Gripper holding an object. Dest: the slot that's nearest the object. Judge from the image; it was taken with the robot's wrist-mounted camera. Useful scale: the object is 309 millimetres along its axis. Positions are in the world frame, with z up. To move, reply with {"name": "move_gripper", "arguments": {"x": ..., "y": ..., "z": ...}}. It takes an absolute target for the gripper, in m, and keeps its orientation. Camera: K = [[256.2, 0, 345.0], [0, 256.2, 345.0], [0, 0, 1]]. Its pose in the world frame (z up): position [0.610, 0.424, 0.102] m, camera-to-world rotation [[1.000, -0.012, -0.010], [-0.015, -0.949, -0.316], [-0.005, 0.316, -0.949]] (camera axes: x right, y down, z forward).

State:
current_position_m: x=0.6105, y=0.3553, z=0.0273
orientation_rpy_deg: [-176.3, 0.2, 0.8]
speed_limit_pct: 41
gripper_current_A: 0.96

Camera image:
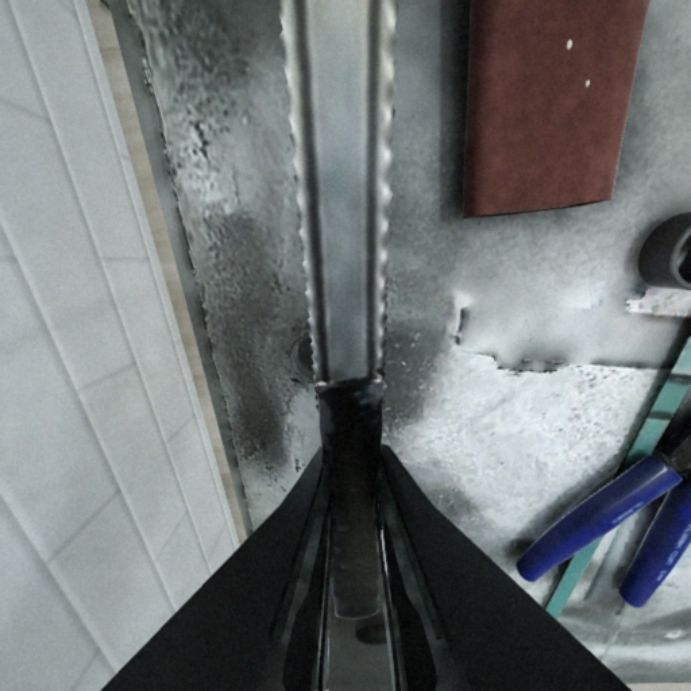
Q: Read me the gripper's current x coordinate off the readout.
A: 0.6105

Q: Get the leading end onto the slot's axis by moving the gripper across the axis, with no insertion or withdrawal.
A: {"name": "move_gripper", "arguments": {"x": 0.6222, "y": 0.3553, "z": 0.0242}}

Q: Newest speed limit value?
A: 41%

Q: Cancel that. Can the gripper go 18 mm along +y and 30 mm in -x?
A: {"name": "move_gripper", "arguments": {"x": 0.5805, "y": 0.3733, "z": 0.0273}}
